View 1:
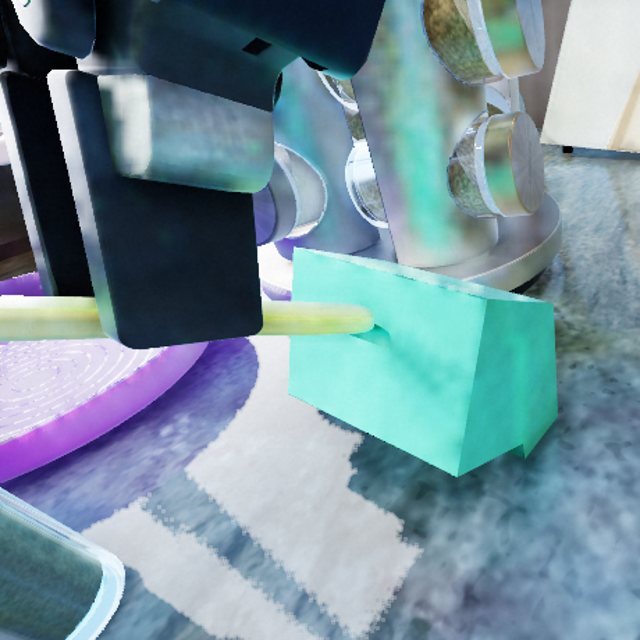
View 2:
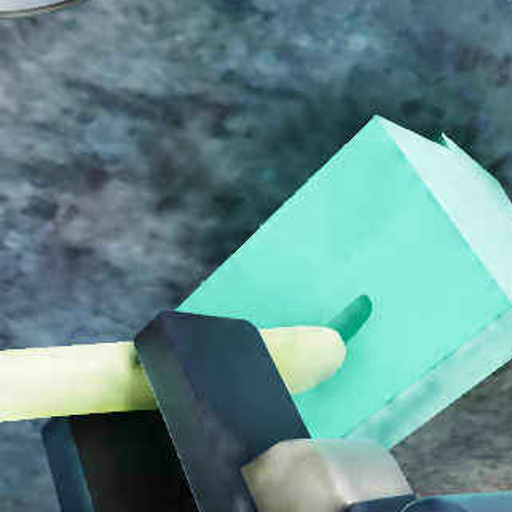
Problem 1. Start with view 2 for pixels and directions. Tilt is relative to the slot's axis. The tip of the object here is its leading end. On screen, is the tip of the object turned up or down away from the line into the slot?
up

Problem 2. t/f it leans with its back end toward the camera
false

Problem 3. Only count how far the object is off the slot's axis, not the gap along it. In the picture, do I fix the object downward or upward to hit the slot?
Fix it upward in the picture.

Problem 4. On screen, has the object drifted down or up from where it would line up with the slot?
Down

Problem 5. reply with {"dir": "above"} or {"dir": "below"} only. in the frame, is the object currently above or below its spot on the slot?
{"dir": "below"}
